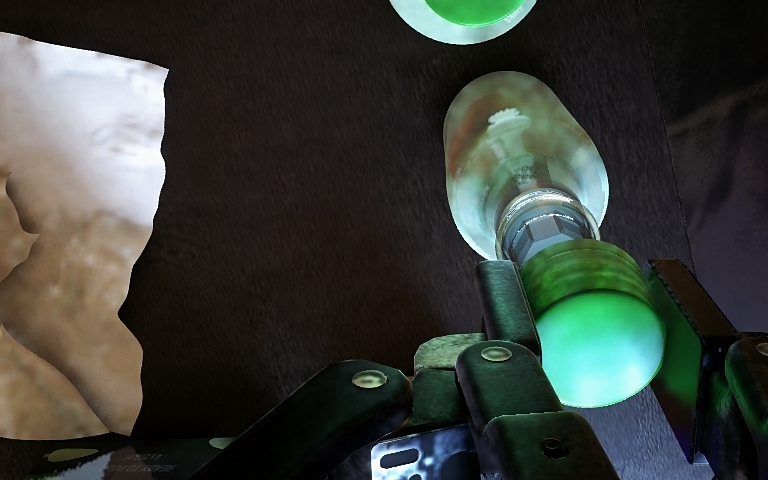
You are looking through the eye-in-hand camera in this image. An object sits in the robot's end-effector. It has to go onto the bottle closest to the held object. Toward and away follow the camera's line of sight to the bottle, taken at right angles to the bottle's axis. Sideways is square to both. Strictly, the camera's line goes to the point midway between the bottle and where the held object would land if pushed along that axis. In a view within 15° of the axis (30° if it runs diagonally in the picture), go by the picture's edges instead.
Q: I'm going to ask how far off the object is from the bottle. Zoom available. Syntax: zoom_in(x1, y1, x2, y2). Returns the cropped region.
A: zoom_in(360, 130, 690, 460)
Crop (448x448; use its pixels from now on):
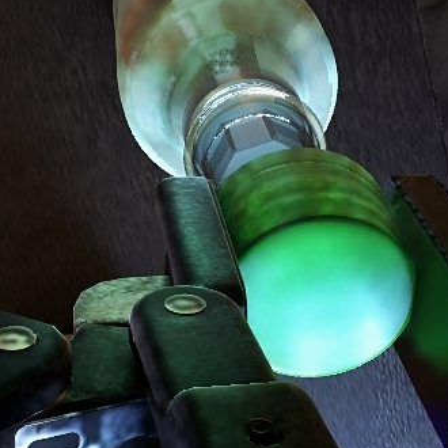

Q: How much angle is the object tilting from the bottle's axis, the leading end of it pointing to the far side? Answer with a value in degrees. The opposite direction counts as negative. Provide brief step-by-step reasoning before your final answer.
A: If it were straight, the object would be seen about 24° from end-on
It's seen about 34° from end-on
Its rear end leans 34 - 24 = 10° to the far side, so its leading end points to the near side
Answer: -10

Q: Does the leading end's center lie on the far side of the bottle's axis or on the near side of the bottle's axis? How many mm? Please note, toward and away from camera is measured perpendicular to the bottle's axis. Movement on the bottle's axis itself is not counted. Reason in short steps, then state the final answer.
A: Leading end at [293, 226], bottle at [268, 190]
Gap along the axis ≈ 32.7 mm
Pushed straight on, it lands at [263, 151]
Its miss has a component of 38.4 px to the near side
Scale that way ≈ 5.62 px/mm
Offset = 38.4 / 5.62 = 6.8 mm
Answer: near side, 6.8 mm
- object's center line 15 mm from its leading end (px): [313, 288]
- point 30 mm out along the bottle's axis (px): [296, 263]
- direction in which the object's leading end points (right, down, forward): [0.02, -0.48, 0.88]
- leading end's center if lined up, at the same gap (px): [300, 271]
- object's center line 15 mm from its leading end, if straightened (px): [311, 271]
